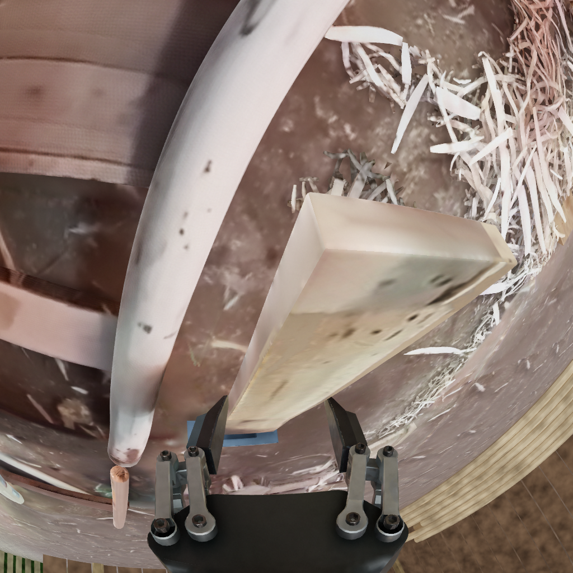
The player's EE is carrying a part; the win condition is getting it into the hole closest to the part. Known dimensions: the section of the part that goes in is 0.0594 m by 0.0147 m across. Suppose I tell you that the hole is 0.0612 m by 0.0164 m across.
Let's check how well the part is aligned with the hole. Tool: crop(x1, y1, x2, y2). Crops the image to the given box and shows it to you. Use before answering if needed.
crop(190, 350, 330, 490)
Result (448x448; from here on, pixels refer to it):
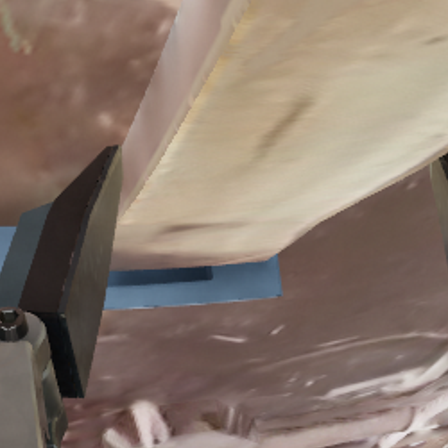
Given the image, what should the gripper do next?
Move the part 0.0185 m left and 0.0060 m down in the image. Then slide it straight in.
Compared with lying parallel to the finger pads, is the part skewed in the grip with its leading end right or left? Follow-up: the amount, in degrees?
14° left
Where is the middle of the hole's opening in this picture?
[125, 263]
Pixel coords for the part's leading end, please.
[182, 248]
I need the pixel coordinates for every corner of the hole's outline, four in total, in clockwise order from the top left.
[38, 244], [208, 236], [213, 280], [41, 289]
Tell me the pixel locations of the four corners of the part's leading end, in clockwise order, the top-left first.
[95, 232], [262, 223], [267, 261], [98, 272]
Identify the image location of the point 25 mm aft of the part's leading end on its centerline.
[192, 239]
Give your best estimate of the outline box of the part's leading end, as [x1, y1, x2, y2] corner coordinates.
[95, 223, 267, 272]
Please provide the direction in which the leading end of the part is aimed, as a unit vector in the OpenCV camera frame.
[-0.25, 0.55, 0.80]
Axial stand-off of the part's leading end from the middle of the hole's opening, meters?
Unclear from nearly end-on: about 0.0000 to 0.0310 m. A side view would help.
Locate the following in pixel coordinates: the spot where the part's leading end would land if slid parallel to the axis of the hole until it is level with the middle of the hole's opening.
[178, 251]
